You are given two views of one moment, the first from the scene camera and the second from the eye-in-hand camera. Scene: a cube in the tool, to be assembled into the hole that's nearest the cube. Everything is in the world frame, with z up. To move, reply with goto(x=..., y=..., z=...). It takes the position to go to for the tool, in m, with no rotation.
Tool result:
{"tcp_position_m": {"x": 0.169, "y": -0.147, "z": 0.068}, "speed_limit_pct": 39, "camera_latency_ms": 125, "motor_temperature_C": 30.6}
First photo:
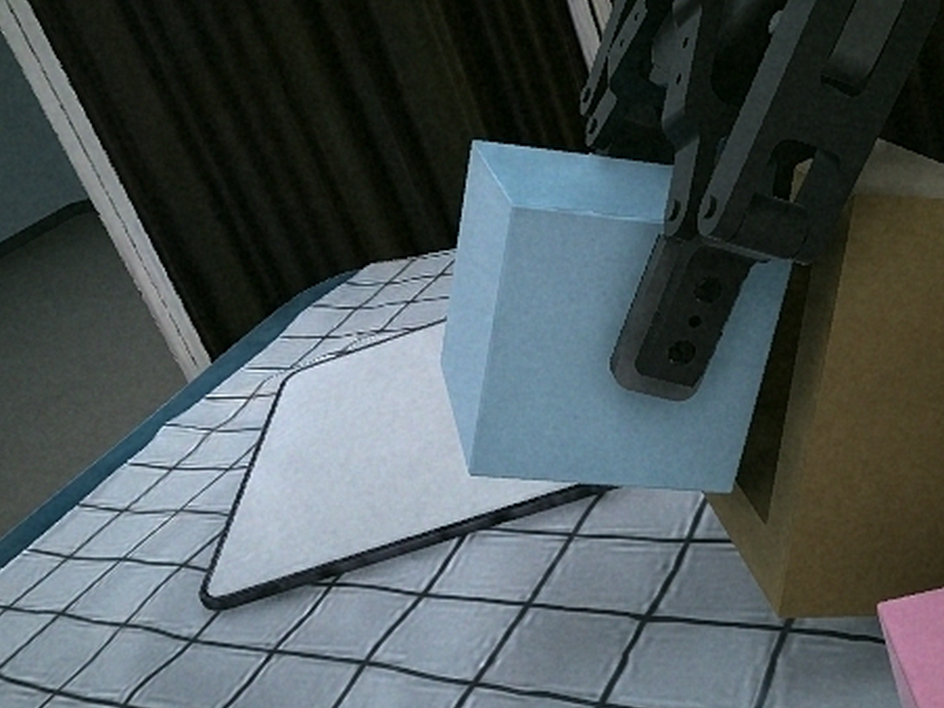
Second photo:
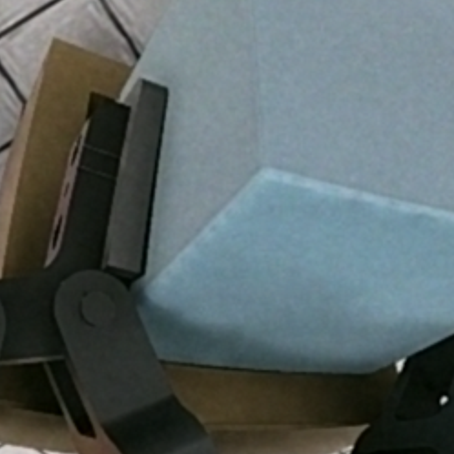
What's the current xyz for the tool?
{"x": 0.169, "y": -0.147, "z": 0.068}
